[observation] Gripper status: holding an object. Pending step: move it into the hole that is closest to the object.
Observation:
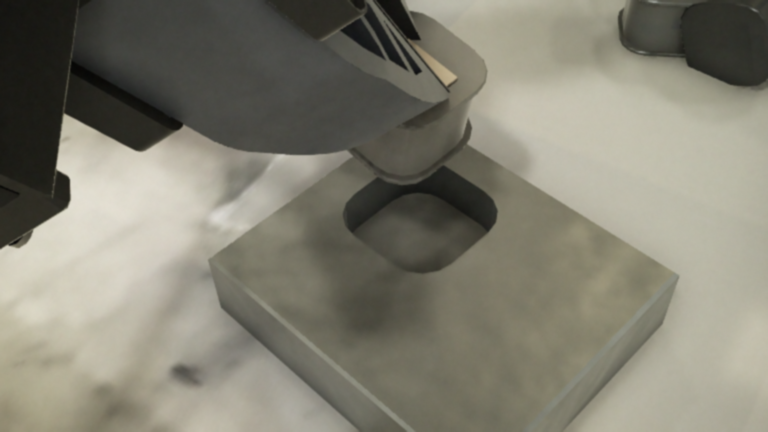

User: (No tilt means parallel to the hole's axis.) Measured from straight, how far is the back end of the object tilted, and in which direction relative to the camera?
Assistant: 9.6°, toward the camera
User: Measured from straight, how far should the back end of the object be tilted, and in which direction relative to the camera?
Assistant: 9.6°, away from the camera
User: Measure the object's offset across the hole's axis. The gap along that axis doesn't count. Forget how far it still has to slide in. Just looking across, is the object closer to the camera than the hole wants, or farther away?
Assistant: farther away
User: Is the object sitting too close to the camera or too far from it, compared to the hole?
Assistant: Too far
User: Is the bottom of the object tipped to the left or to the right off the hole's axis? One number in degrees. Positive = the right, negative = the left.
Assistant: -6.6
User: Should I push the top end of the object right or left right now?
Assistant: Left
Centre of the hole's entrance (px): (420, 212)
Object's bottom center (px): (400, 127)
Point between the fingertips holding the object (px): (410, 82)
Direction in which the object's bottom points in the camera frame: [-0.09, 0.53, 0.84]
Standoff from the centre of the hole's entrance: 24.6 mm
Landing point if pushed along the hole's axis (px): (401, 202)
